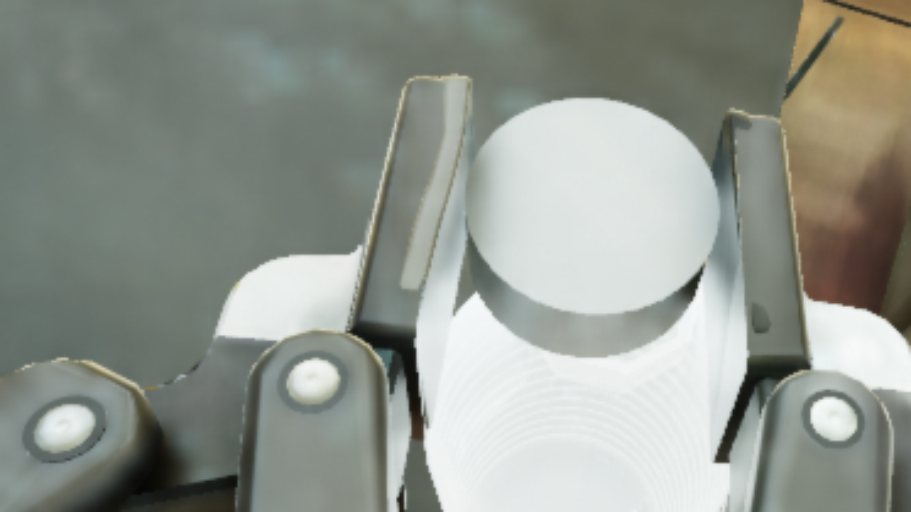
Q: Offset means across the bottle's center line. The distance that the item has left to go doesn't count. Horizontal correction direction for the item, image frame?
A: right
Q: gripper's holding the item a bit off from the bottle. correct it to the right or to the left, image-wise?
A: to the right
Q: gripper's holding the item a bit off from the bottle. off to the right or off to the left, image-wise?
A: to the left
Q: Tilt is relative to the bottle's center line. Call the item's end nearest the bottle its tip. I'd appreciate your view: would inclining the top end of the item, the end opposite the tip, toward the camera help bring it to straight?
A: Yes
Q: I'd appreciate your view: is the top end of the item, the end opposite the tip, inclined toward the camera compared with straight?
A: No
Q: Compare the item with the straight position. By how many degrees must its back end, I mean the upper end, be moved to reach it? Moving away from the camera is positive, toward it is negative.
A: -4°
